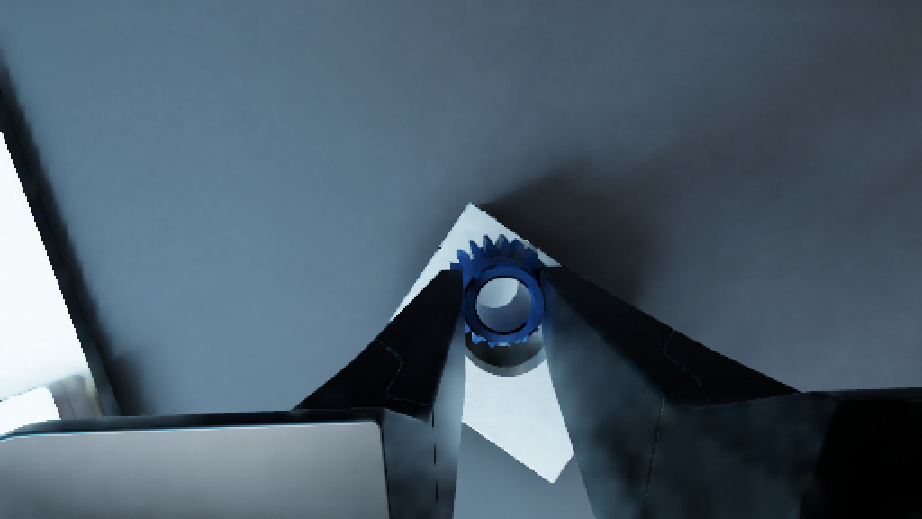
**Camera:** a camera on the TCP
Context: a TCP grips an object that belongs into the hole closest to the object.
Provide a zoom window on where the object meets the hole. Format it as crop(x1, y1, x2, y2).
crop(330, 120, 660, 450)
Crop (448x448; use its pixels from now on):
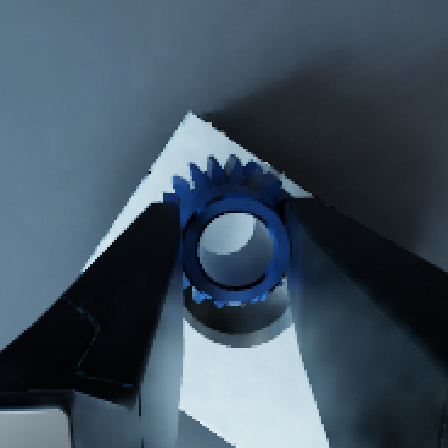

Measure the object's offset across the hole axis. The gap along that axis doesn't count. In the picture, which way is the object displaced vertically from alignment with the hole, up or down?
Up

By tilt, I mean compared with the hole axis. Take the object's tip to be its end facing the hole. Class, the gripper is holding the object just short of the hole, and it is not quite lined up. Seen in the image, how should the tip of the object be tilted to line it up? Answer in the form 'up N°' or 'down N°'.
down 8°

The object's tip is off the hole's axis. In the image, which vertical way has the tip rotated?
Up

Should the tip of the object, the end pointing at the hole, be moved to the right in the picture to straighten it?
Yes

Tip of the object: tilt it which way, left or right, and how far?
3° to the right
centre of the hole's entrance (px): (240, 279)
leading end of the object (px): (222, 222)
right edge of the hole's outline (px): (309, 279)
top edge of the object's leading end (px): (223, 153)
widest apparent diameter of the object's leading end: 138 px
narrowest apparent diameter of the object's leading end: 134 px
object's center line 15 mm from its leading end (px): (231, 242)
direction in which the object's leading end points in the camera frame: [-0.03, -0.15, 0.99]
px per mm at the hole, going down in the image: 5.5

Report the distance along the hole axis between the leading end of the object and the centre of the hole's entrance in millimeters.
Hard to tell from nearly end-on: probably 12 to 27 mm. A side view would help.
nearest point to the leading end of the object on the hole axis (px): (244, 290)
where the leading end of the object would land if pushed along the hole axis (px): (220, 218)
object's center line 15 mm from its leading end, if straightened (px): (225, 228)
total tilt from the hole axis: 9°
